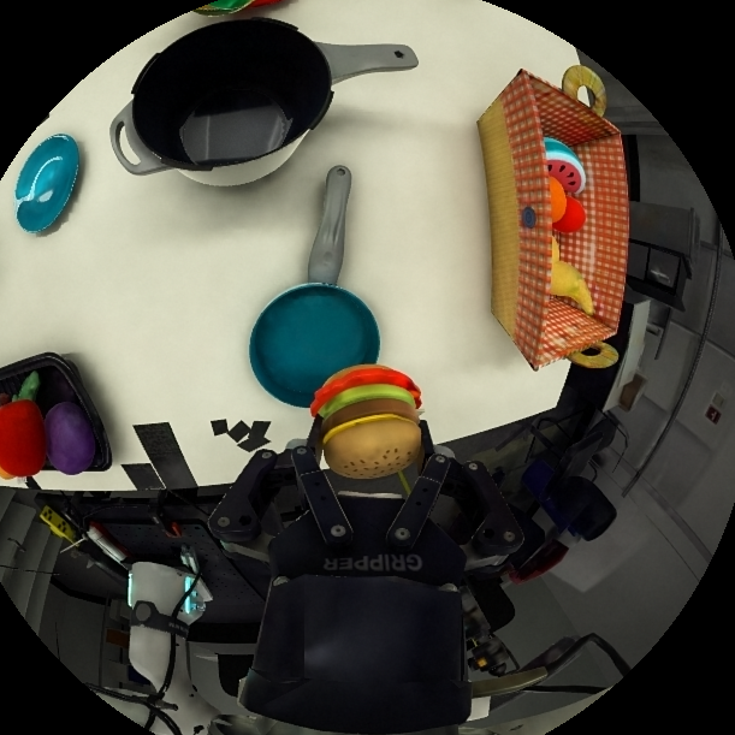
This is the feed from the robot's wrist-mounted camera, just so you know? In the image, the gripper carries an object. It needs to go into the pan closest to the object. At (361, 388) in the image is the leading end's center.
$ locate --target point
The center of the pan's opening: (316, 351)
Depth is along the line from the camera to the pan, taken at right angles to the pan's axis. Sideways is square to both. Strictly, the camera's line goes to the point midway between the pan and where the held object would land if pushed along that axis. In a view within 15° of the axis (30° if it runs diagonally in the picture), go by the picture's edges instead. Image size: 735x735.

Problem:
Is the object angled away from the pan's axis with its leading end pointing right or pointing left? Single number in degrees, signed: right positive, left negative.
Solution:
14
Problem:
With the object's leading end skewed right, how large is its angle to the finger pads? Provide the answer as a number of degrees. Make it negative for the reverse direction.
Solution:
-13
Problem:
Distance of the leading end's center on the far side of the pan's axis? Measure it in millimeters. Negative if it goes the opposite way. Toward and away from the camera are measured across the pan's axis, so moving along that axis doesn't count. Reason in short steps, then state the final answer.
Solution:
Leading end at (361, 388), pan at (316, 351)
Gap along the axis ≈ 47.2 mm
Pushed straight in, it lands at (345, 361)
Its miss has a component of 22.2 px to the far side
Scale that way ≈ 1.03 px/mm
Offset = 22.2 / 1.03 = 21.6 mm
Answer: 21.6
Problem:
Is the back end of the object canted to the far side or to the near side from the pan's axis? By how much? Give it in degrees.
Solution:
far side, 21°
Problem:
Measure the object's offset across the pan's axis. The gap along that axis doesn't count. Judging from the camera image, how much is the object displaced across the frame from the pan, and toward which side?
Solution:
18.8 mm toward the right
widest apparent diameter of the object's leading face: 79 px
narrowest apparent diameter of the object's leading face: 44 px
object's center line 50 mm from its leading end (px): (373, 450)
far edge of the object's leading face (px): (372, 405)
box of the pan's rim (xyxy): [251, 286, 378, 406]
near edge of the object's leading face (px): (347, 365)
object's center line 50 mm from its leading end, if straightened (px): (385, 429)
